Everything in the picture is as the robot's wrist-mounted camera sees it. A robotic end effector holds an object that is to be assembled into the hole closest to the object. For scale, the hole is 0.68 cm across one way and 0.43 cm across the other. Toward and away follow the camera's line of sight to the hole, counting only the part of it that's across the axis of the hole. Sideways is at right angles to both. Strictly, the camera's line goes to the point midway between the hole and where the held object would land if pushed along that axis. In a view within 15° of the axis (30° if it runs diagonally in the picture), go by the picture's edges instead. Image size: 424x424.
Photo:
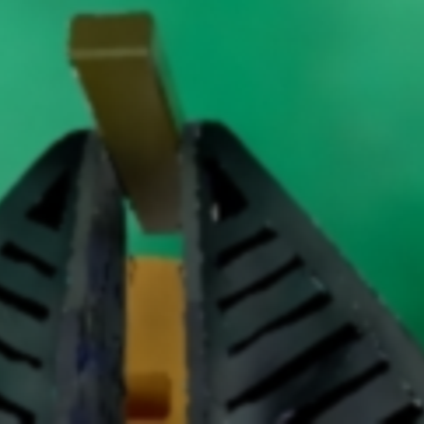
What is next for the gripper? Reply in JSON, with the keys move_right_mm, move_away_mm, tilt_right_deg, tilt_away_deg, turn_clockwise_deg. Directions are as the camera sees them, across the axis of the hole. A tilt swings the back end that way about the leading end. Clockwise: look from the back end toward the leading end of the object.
{"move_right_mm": -10.1, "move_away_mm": -3.2, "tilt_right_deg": -1, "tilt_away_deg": -1, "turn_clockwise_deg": 0}

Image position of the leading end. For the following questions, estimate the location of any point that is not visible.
(175, 216)

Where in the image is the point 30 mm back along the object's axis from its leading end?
(109, 31)

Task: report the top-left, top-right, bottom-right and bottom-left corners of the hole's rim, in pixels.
(102, 373), (171, 372), (170, 420), (99, 420)

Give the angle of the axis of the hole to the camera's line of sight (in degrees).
20°

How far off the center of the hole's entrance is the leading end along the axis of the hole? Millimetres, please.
23.3 mm

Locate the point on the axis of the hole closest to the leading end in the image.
(83, 308)

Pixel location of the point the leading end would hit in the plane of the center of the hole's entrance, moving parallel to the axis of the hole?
(214, 313)
